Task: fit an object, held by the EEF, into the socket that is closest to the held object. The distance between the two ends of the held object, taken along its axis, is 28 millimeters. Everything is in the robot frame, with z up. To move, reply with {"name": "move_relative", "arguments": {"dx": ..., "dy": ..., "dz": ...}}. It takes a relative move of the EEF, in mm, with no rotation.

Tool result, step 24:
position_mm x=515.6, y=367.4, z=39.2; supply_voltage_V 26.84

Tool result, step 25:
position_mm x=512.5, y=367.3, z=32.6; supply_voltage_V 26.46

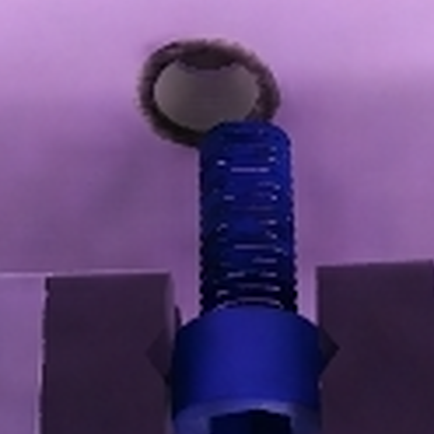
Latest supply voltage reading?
26.46 V
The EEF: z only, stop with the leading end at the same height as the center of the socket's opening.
{"name": "move_relative", "arguments": {"dx": 0.0, "dy": 0.0, "dz": -3.6}}
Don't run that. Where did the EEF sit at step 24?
x=515.6, y=367.4, z=39.2
